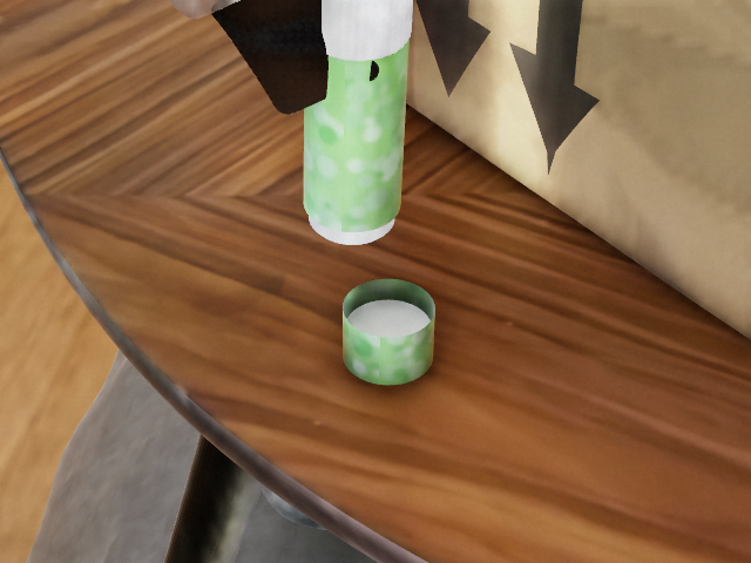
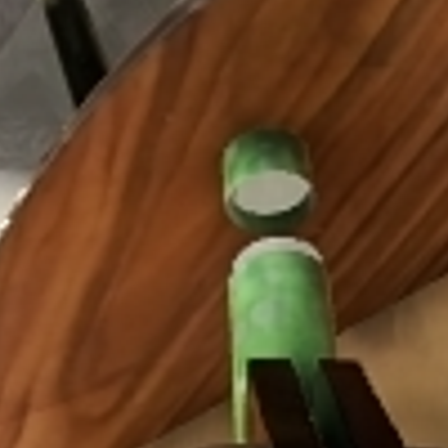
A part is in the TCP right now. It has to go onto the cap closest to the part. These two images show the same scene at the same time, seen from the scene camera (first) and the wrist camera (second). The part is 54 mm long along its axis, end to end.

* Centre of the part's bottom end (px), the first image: (351, 221)
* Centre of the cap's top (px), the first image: (389, 325)
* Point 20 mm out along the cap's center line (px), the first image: (390, 247)
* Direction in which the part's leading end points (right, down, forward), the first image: [-0.02, 0.76, 0.65]
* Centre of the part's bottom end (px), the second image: (277, 262)
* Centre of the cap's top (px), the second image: (269, 186)
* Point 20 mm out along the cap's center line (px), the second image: (277, 261)
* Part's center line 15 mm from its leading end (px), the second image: (283, 328)
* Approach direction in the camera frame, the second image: [-0.01, -0.84, 0.54]
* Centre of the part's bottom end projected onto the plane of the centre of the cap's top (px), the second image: (265, 161)
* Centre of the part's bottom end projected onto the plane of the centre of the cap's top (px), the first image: (351, 326)
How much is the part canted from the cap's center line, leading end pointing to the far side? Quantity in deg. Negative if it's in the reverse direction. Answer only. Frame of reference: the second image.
-1
